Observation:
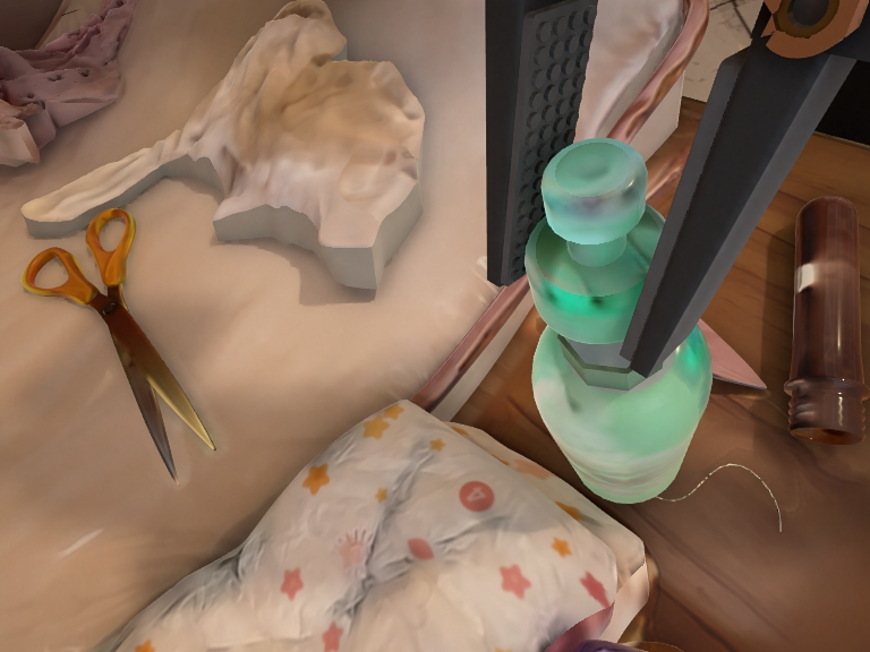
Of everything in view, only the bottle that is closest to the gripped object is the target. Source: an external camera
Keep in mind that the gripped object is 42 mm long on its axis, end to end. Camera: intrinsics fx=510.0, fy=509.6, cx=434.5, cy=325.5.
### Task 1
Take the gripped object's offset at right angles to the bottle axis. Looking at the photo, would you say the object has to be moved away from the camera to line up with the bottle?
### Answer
No
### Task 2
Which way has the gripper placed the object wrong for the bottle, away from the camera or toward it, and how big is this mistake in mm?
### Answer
Away from the camera, 8 mm.
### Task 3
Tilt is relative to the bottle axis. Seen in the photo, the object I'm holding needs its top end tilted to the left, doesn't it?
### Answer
Yes
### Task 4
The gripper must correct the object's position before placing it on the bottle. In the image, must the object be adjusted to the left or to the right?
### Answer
To the right
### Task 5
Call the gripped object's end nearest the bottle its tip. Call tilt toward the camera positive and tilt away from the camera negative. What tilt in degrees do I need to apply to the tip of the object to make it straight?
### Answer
-3°
